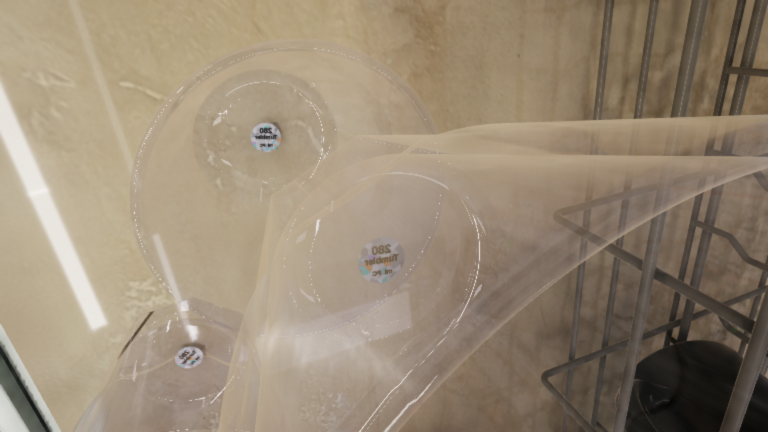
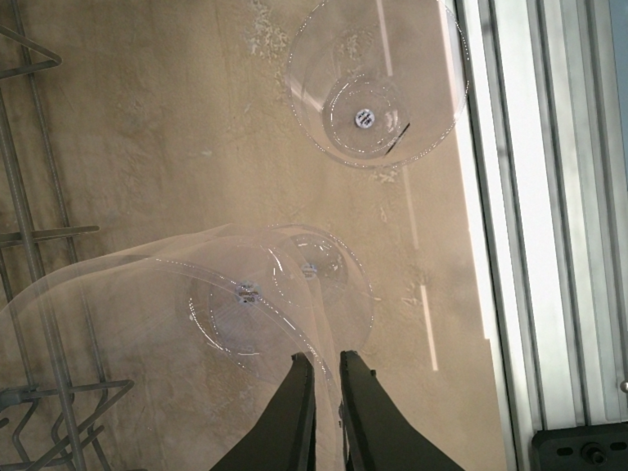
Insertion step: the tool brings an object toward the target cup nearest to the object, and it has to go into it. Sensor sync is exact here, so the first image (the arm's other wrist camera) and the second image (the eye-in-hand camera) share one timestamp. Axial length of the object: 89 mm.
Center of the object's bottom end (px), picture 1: x=378, y=256
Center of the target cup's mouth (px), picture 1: x=308, y=207
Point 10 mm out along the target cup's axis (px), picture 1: x=316, y=221
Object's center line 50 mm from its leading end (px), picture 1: x=473, y=361
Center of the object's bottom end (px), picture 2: x=249, y=290
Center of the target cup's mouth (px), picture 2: x=288, y=307
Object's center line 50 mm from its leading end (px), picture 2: x=214, y=347
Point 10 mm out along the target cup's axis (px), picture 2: x=285, y=313
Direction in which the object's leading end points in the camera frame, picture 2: [0.05, -0.21, 0.98]
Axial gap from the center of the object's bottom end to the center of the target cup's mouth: 11.4 mm
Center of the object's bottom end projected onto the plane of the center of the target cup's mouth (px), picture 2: x=256, y=284
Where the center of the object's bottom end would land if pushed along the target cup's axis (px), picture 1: x=364, y=238
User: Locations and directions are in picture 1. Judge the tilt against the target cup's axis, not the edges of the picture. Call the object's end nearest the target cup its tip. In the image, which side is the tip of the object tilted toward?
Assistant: Right
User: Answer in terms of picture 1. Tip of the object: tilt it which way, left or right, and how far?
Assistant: 2° to the left
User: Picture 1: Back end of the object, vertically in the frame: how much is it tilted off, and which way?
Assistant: 7°, up
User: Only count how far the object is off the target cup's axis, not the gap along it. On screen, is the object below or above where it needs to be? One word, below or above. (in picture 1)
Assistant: below
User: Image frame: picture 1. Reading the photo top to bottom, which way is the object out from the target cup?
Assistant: Toward the bottom
